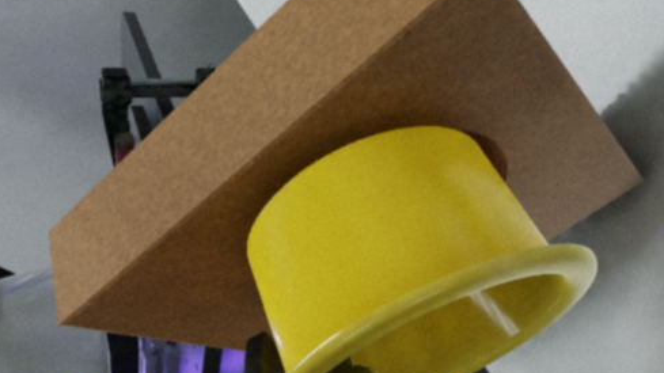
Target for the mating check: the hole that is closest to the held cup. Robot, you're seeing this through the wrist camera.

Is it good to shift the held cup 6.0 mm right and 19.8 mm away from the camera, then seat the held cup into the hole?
No. Swing the held cup's tail end 4° towards the camera, pivoting on its leading end. Then make that move, and push it straight in.

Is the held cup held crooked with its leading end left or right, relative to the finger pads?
Left
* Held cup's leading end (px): (364, 207)
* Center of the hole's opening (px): (392, 218)
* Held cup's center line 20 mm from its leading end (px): (394, 267)
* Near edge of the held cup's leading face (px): (334, 146)
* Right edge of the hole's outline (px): (507, 165)
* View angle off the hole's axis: 61°
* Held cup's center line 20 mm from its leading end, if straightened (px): (391, 266)
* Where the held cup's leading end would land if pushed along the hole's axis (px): (359, 196)
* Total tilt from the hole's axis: 4°
